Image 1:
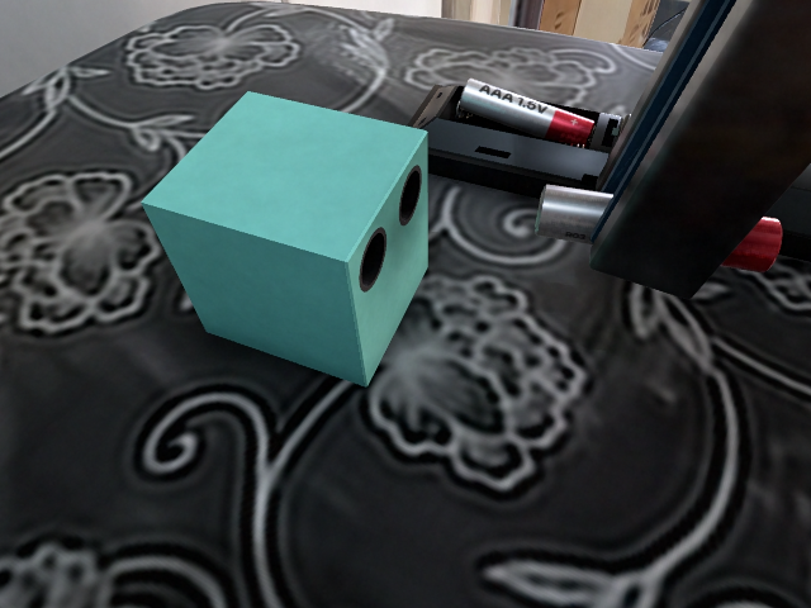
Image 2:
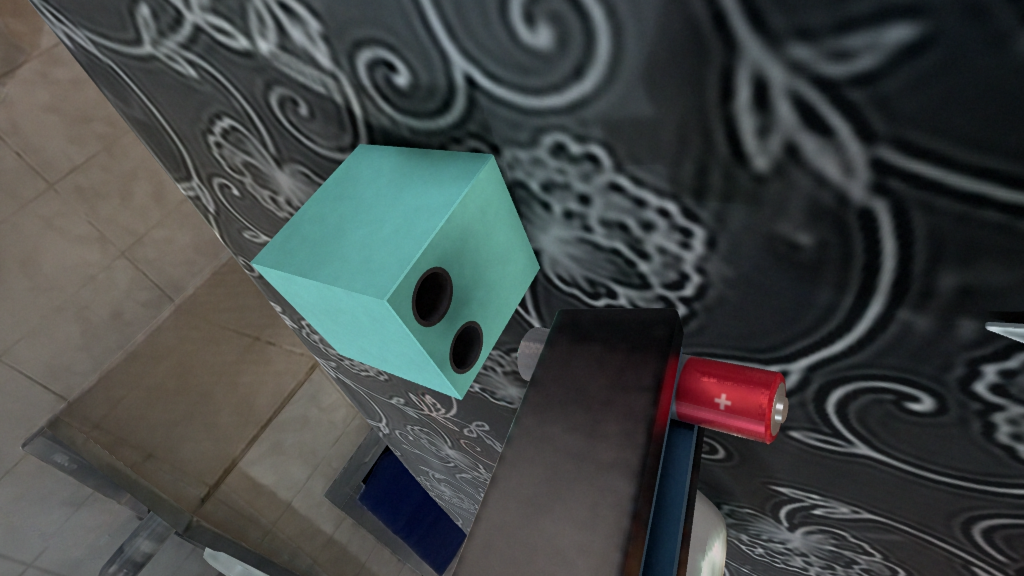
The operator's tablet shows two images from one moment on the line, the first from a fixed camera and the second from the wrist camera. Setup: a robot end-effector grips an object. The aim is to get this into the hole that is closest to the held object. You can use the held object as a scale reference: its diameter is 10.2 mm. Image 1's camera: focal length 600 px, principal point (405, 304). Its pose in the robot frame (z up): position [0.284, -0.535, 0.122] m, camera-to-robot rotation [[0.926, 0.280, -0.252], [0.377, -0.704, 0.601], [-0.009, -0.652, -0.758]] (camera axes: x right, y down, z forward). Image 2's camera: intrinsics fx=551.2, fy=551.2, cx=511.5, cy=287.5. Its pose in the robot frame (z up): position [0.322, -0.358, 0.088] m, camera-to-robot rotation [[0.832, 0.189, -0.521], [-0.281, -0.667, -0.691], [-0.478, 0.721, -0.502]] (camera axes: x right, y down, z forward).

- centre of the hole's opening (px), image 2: (433, 297)
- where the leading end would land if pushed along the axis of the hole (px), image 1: (408, 177)
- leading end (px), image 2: (531, 353)
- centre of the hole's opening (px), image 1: (410, 195)
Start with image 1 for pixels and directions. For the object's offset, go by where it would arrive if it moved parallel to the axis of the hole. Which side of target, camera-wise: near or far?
Near.
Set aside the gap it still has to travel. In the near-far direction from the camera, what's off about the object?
It's too near the camera.
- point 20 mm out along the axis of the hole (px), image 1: (498, 218)
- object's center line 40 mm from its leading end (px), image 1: (752, 243)
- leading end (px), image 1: (538, 209)
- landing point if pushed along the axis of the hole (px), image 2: (420, 320)
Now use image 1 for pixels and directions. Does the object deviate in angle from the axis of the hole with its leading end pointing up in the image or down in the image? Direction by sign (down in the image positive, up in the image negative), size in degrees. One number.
5
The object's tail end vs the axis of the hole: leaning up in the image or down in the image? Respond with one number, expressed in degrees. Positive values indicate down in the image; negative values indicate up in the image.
-5
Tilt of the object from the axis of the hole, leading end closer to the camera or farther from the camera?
closer
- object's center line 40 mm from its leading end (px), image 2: (753, 403)
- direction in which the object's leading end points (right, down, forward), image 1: [-0.97, -0.19, 0.18]
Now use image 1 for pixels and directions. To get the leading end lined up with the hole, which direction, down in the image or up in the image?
down
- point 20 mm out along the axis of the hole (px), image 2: (508, 316)
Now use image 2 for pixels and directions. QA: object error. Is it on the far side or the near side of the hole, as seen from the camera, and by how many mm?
Near side, 1.9 mm
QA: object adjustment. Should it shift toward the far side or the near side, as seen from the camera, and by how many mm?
Far side, 1.9 mm
